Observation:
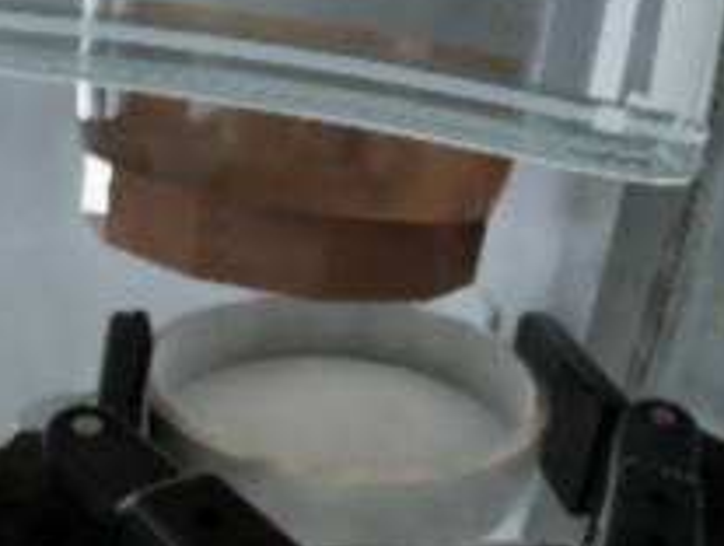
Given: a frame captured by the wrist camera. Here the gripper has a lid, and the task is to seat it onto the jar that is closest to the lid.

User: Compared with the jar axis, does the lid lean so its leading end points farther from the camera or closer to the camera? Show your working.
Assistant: Leading end at [345, 365]
10 mm back along its center line: [340, 415]
If it were straight, that would be at [334, 416]
The difference has a component of 1.4 px farther from the camera
At about 2.39 px/mm, that's 1.4 / 2.39 = 0.6 mm
Its rear end leans asin(0.6 / 10) = 3° that way, so its leading end points closer to the camera
So: Closer
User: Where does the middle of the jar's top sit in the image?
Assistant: [279, 232]
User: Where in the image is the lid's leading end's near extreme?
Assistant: [336, 480]
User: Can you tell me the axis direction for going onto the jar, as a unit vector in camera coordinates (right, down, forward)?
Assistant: [0.11, -0.92, -0.38]
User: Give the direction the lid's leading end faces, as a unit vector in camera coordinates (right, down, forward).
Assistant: [0.00, -0.91, -0.41]
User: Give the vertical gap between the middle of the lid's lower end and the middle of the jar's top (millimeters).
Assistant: 21.5 mm
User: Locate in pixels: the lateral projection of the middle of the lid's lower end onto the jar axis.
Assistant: [260, 349]
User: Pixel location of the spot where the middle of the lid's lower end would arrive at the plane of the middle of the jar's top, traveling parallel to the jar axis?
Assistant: [368, 248]
